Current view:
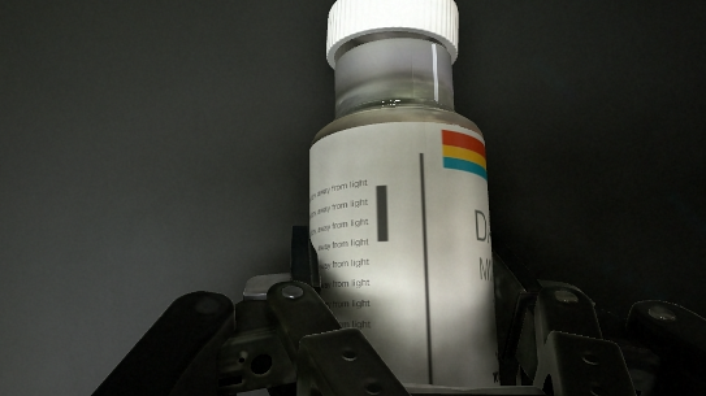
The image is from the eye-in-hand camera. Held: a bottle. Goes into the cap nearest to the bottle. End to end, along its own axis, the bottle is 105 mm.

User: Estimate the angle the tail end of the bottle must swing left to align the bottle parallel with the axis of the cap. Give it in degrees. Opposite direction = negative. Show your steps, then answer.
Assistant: Leading end at [392, 66]
50 mm back along its center line: [397, 228]
If it were straight, that would be at [387, 229]
The difference has a component of 10.2 px right
At about 3.52 px/mm, that's 10.2 / 3.52 = 2.9 mm
Its tail end leans asin(2.9 / 50) = 3° that way, so its leading end points left
So: 3
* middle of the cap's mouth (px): [390, 58]
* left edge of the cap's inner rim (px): [333, 59]
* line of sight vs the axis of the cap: 65°
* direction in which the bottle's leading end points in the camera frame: [0.00, -0.98, 0.18]
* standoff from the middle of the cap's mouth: 3.4 mm
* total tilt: 3°
